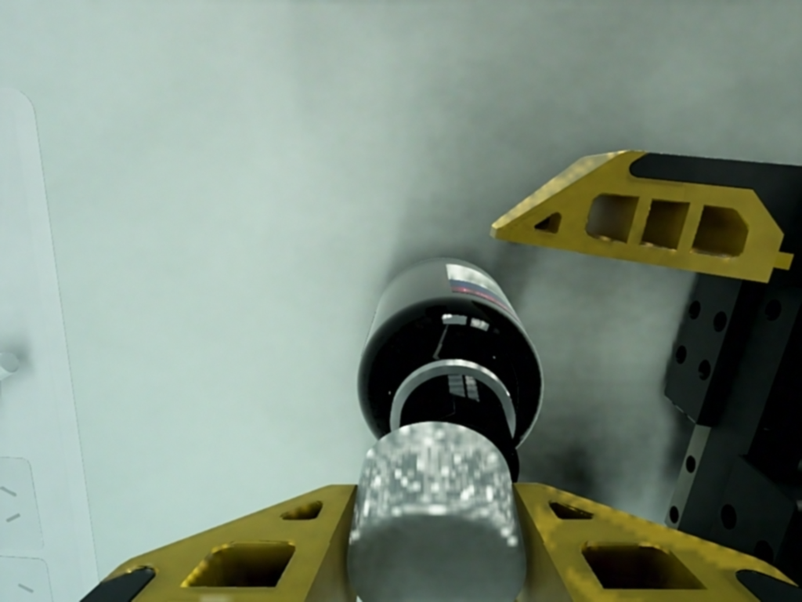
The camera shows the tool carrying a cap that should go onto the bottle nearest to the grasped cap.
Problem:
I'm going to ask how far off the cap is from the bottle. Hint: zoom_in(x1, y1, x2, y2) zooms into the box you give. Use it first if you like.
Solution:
zoom_in(270, 262, 610, 602)
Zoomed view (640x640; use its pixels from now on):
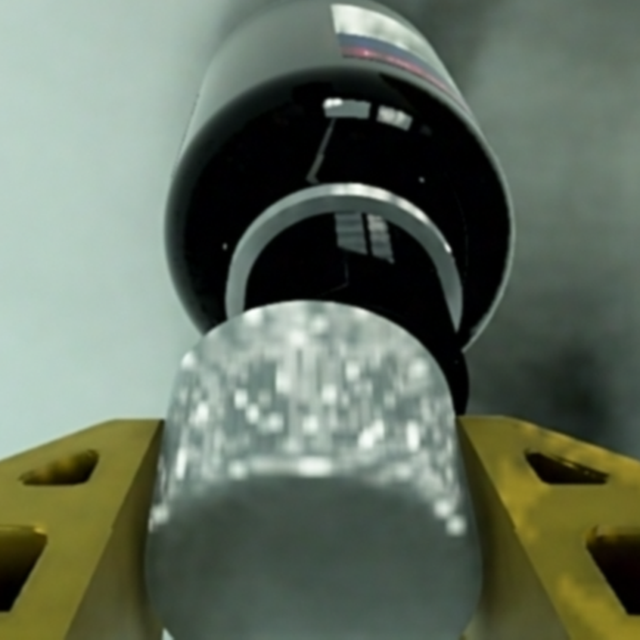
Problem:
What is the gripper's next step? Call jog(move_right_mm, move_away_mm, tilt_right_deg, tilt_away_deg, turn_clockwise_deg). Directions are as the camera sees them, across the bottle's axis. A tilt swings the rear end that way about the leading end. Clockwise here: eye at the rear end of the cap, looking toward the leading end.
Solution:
jog(4.4, -0.3, 1, -9, 0)
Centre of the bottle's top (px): [351, 389]
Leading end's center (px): [308, 415]
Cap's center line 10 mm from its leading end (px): [310, 497]
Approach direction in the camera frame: [0.05, -0.25, 0.97]
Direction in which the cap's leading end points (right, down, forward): [0.04, -0.41, 0.91]
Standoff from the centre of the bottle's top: 3.7 mm
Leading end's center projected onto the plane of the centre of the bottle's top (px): [308, 394]
